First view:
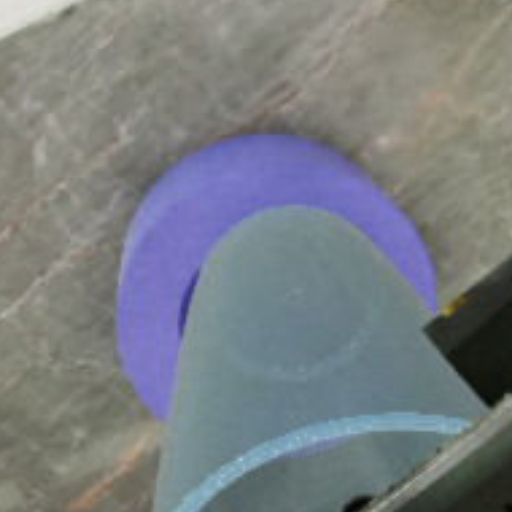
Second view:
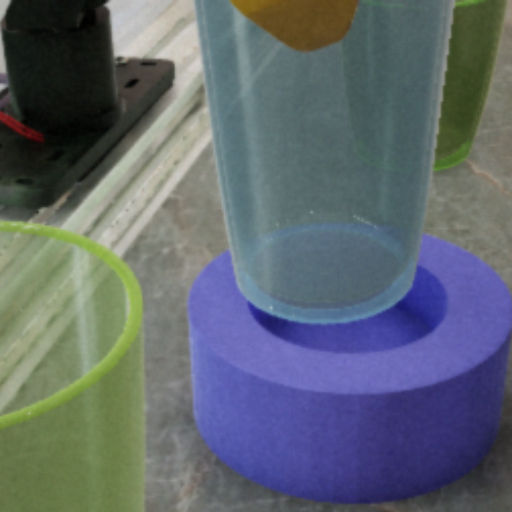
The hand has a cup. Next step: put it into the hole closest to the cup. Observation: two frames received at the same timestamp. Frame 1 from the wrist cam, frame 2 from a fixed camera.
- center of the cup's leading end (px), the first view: (292, 295)
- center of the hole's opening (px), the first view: (280, 324)
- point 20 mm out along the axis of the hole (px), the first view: (289, 351)
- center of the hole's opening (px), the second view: (346, 297)
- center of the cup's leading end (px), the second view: (323, 273)
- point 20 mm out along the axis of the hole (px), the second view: (348, 248)
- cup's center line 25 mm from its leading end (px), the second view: (323, 214)
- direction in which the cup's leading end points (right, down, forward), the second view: [0.12, 0.80, 0.58]
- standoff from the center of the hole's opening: 4 mm
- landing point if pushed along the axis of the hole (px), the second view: (323, 282)
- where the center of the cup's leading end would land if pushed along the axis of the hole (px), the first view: (290, 291)
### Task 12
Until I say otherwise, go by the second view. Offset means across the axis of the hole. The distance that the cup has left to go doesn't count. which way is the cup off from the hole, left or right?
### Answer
left
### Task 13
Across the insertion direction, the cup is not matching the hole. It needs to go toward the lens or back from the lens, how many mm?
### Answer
Toward the lens, 10 mm.
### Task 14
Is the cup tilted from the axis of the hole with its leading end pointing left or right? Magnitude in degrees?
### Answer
1° right
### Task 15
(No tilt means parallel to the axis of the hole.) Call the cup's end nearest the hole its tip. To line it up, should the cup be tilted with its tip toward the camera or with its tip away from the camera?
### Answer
Tilt it 3° with its tip toward the camera.
